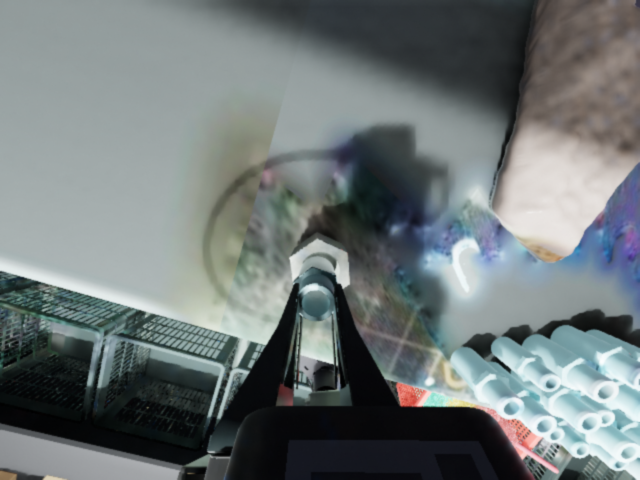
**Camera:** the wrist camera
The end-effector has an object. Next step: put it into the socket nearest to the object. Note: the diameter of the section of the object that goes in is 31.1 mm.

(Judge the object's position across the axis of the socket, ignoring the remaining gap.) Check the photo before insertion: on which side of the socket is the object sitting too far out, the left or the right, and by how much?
The left, 2.8 mm
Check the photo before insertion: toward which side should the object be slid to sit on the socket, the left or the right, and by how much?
The right, 2.8 mm
